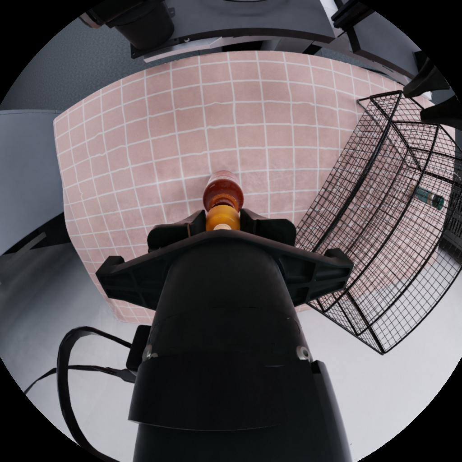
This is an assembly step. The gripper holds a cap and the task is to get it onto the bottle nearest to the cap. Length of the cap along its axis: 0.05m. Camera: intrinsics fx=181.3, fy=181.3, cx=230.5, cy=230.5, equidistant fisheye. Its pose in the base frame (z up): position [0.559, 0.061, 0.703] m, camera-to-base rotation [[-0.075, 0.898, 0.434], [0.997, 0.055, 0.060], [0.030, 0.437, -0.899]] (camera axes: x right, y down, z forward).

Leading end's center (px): [222, 220]
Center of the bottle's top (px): [222, 214]
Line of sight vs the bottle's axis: 21°

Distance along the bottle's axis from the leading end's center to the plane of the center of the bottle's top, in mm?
Hard to tell at this size: roughly 0 to 17 mm. A closer look would help.
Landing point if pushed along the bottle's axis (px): [222, 218]
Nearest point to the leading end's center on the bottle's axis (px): [222, 216]

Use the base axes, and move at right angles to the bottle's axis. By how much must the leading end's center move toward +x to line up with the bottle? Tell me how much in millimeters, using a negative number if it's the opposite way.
-4.5

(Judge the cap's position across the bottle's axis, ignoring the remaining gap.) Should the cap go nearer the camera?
Yes

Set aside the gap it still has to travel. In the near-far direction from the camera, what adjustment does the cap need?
Move it nearer the camera.

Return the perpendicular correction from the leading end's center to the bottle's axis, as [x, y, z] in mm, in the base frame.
[-4.5, -0.4, 0.0]

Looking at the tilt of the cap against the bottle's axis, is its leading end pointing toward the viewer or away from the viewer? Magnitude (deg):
3° toward

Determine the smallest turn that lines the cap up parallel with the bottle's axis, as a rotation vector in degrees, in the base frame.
[1, -3, 0]

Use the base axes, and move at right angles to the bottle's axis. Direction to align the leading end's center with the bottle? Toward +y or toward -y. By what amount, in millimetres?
0.4 mm -y

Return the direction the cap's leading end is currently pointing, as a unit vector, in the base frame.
[-0.06, -0.02, -1.00]
